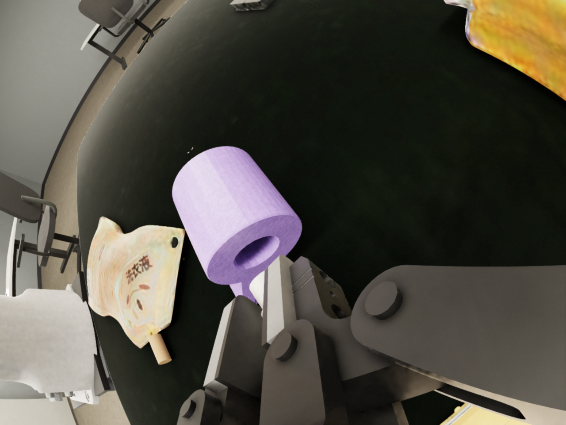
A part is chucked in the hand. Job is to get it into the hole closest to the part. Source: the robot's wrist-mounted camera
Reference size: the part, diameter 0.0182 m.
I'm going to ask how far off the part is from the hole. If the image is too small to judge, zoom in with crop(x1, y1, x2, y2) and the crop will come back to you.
crop(200, 200, 300, 300)
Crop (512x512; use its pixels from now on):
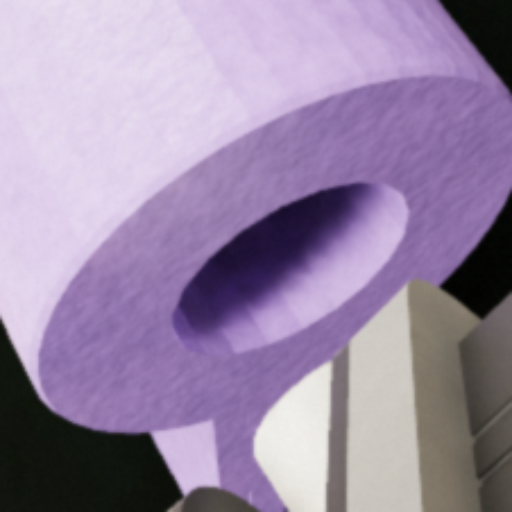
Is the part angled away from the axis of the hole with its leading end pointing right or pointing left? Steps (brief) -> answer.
Leading end at (340,393)
10 mm back along its center line: (418,506)
If it were straight, that would be at (414,508)
The difference has a component of 3.9 px right
At about 14.59 px/mm, that's 3.9 / 14.59 = 0.3 mm
Its back end leans asin(0.3 / 10) = 2° that way, so its leading end points left
Answer: left
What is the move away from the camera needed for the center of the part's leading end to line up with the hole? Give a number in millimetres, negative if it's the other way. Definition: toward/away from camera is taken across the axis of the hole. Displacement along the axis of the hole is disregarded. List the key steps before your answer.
Leading end at (340,393), hole at (293,273)
Gap along the axis ≈ 9.9 mm
Pushed straight in, it lands at (273,286)
Its miss has a component of 0.7 px away from the camera
Scale that way ≈ 5.81 px/mm
Offset = 0.7 / 5.81 = 0.1 mm
Answer: -0.1
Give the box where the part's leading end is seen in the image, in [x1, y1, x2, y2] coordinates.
[248, 324, 429, 456]
